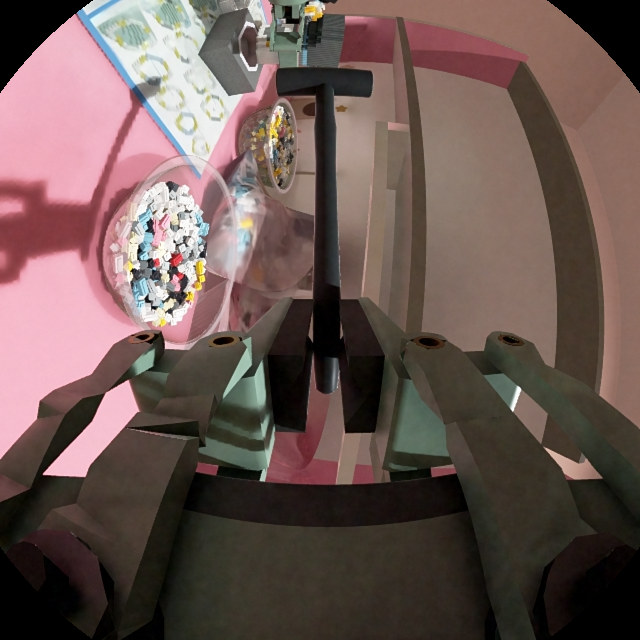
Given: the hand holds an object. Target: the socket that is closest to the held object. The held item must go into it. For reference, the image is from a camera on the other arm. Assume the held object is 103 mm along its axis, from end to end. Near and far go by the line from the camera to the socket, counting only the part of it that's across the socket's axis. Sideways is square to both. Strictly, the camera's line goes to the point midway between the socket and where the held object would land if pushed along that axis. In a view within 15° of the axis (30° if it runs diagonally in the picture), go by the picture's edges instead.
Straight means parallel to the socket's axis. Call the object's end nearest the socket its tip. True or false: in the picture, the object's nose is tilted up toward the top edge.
True
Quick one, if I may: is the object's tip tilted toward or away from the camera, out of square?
Toward
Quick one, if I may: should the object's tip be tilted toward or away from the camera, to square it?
Away
